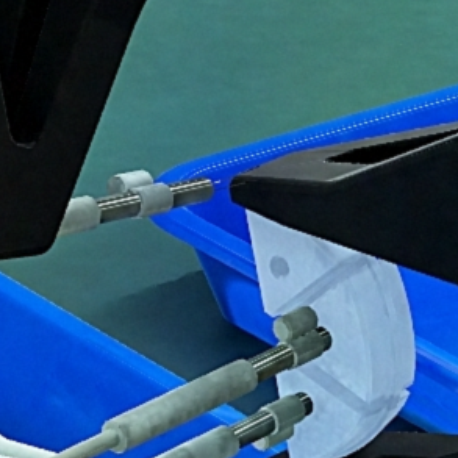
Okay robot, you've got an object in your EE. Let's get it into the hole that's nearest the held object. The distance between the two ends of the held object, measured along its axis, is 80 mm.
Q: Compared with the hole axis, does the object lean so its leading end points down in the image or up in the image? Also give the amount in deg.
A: 7.3° down
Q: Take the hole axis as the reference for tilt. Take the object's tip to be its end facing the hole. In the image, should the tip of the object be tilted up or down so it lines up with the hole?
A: up
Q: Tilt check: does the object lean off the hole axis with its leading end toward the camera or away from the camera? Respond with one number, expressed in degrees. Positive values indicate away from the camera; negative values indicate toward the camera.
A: 3.0
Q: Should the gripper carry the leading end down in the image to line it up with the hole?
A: yes
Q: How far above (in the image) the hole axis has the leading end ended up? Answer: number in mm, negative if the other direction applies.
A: 13
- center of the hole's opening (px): x=280, y=267
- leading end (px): x=257, y=173
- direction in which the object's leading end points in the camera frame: [0.69, -0.18, 0.70]
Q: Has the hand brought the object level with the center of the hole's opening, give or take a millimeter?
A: yes
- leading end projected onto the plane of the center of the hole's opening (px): x=258, y=173
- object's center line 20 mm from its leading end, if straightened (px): x=159, y=213
